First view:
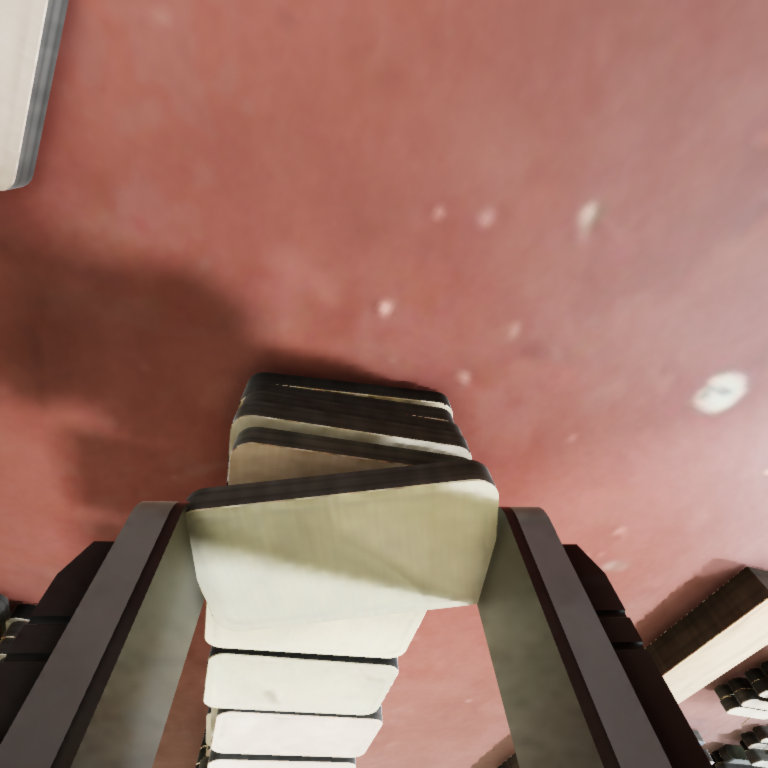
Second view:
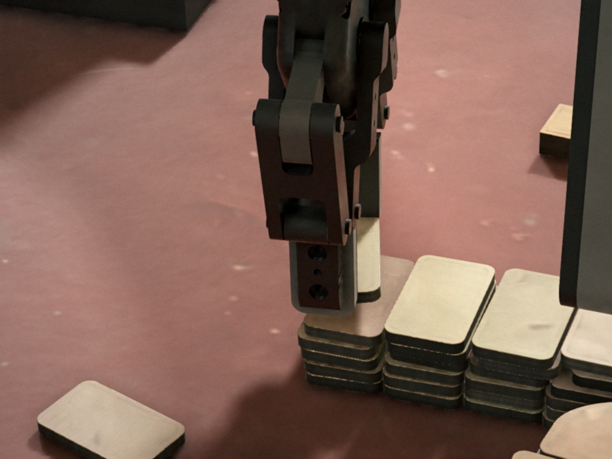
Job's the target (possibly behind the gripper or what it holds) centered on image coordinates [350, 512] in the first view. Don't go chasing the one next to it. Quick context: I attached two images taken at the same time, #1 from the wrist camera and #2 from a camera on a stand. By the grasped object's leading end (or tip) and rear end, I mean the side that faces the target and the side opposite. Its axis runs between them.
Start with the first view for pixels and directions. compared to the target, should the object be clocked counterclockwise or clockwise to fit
clockwise
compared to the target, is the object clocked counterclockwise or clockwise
counterclockwise
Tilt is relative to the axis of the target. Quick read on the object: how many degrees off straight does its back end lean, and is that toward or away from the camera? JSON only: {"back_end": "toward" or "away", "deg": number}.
{"back_end": "toward", "deg": 4}
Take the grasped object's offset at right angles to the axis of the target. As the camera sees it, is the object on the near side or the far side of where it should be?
the near side
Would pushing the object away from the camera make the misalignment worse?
No
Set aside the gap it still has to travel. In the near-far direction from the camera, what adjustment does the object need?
Move it farther from the camera.
